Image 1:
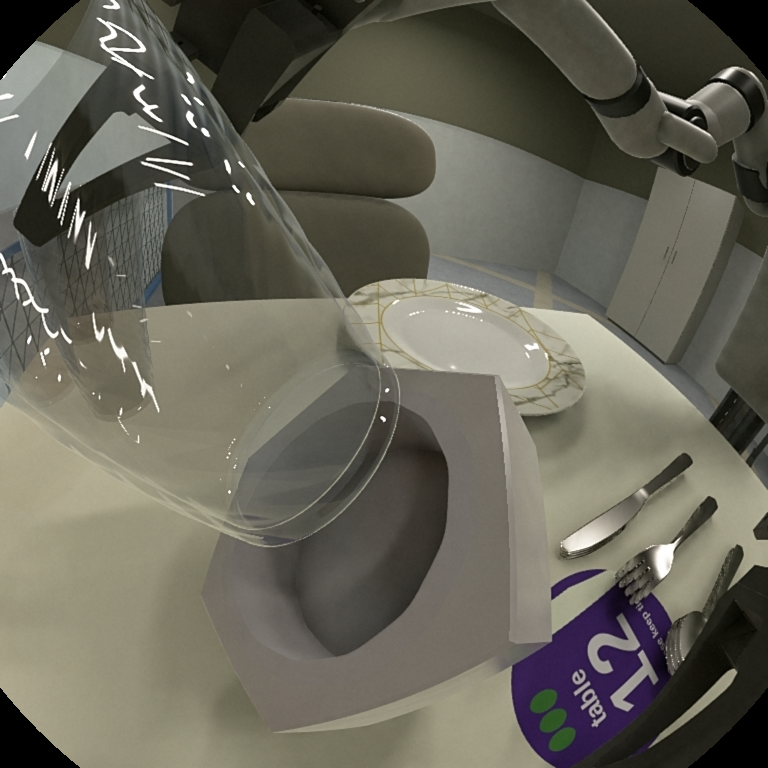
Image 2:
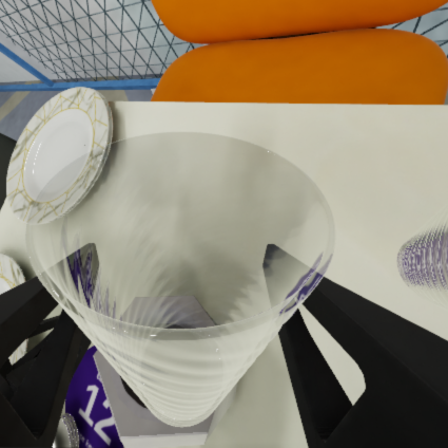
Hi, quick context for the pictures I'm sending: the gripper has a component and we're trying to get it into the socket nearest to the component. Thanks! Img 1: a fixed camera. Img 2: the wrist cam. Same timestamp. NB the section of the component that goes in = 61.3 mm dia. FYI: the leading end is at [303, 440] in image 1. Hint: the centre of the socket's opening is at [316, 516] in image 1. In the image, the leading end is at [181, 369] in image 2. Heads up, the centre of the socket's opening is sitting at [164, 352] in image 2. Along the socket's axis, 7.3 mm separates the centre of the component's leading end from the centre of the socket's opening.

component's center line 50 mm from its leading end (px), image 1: [146, 295]
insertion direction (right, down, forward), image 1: [0.57, 0.62, 0.54]
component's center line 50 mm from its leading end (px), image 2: [181, 335]
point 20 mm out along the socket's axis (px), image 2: [163, 339]
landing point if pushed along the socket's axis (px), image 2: [181, 373]
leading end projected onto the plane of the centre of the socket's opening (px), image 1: [322, 455]

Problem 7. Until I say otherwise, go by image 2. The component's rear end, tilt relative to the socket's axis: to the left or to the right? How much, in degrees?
left, 1 degree

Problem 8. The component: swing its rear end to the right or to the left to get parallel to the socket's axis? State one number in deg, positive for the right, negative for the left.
+1

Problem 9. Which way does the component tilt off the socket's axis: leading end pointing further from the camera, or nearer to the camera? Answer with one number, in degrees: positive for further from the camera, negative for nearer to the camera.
+1

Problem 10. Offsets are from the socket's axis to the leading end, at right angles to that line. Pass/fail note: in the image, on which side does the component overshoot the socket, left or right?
Right

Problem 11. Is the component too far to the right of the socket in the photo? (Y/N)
Y

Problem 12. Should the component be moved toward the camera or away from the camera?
away from the camera
